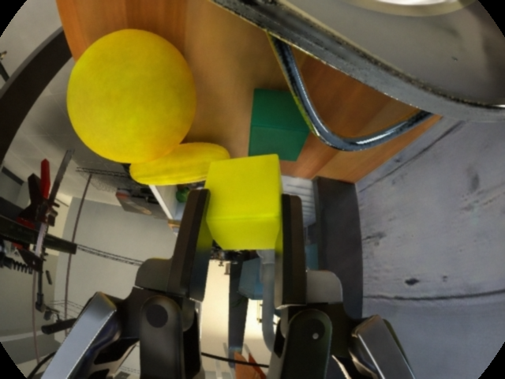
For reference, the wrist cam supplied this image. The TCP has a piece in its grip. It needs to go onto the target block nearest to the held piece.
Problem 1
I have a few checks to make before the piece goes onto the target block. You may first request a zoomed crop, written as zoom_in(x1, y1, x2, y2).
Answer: zoom_in(150, 90, 340, 280)
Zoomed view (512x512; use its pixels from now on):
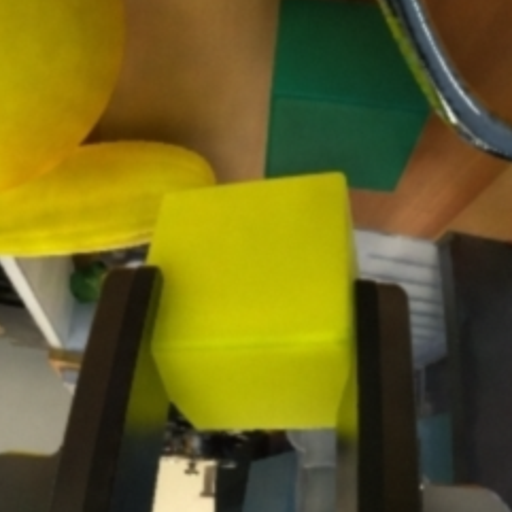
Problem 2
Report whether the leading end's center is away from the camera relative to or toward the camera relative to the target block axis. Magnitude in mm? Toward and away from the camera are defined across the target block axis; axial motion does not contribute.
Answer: Toward, 2.6 mm
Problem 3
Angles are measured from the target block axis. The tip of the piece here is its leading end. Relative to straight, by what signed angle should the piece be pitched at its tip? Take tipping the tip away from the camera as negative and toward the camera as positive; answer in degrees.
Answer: +14°
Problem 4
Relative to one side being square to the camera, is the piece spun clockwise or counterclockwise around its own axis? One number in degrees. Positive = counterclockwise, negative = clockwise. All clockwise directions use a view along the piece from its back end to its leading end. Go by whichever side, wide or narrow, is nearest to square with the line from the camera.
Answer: +15
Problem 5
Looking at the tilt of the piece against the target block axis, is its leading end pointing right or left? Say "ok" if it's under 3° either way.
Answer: ok
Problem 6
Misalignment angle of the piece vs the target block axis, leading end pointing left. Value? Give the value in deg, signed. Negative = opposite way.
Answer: +1
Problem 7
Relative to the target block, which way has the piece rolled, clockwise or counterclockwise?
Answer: Counterclockwise
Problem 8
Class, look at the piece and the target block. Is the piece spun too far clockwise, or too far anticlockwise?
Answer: anticlockwise
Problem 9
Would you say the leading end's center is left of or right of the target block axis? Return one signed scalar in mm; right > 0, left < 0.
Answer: -12.3
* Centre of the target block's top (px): (340, 149)
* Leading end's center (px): (269, 239)
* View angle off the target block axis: 54°
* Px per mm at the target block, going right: 5.1
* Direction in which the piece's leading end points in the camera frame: [0.06, -0.79, 0.61]
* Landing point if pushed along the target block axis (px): (277, 138)
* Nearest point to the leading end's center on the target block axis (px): (339, 249)
